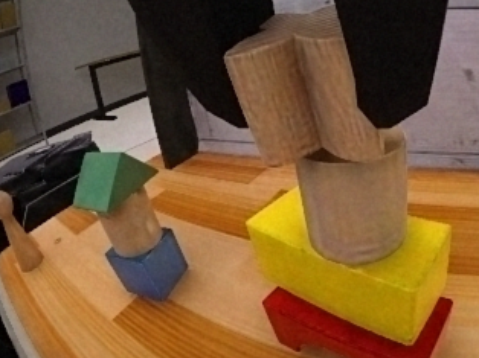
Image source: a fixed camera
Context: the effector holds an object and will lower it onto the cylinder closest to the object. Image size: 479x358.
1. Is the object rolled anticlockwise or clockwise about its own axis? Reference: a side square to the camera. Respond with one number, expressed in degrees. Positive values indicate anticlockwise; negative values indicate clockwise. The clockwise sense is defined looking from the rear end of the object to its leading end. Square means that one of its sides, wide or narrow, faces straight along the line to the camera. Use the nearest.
-12

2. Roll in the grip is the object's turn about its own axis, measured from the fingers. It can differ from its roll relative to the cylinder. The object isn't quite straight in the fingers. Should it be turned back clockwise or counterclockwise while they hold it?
It should be turned back clockwise, 10 degrees.

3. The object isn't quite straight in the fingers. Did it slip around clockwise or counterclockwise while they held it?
It slipped around counterclockwise, 10 degrees.

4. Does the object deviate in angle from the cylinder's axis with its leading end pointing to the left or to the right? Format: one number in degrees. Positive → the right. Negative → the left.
5

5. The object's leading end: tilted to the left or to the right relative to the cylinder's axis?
right

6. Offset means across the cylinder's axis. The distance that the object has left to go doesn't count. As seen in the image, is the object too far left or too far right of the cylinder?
Too far left

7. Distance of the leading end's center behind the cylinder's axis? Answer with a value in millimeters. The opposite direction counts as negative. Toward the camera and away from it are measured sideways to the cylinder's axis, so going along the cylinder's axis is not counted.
-5.9

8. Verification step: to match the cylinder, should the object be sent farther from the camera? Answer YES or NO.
YES

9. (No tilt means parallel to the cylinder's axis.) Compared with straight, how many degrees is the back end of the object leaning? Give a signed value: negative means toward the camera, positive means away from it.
-15°

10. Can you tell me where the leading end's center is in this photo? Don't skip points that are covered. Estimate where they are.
(325, 127)

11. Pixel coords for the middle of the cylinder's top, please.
(348, 137)

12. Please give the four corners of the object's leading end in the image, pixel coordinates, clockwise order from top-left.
(283, 105), (378, 93), (385, 159), (260, 171)

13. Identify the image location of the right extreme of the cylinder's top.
(405, 131)

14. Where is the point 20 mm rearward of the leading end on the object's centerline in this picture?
(306, 45)

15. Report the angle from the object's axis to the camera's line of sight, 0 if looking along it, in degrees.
56°

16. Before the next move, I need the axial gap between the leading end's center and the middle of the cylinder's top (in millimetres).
5.3 mm

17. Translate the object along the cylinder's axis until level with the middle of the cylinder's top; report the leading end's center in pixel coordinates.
(328, 149)
